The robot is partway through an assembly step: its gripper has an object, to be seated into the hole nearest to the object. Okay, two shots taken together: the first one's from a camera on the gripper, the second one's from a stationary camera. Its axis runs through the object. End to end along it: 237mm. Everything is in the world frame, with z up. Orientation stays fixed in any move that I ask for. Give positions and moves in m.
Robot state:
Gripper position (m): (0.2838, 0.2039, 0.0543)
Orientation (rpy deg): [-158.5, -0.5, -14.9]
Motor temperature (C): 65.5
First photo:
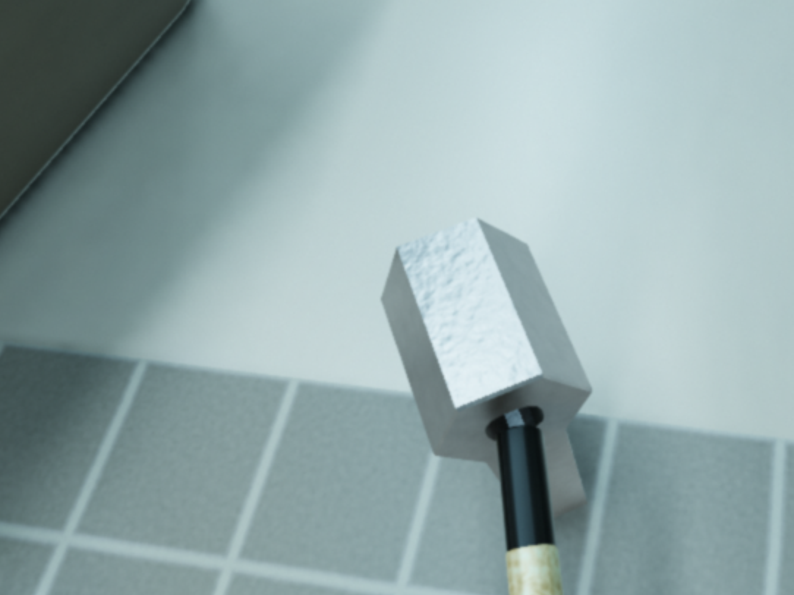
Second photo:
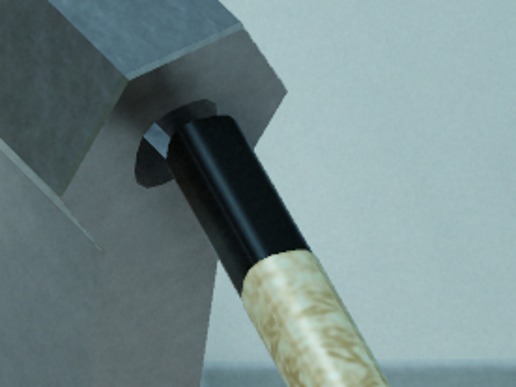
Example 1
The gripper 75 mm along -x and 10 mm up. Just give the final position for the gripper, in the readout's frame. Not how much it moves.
(0.2088, 0.2039, 0.0643)
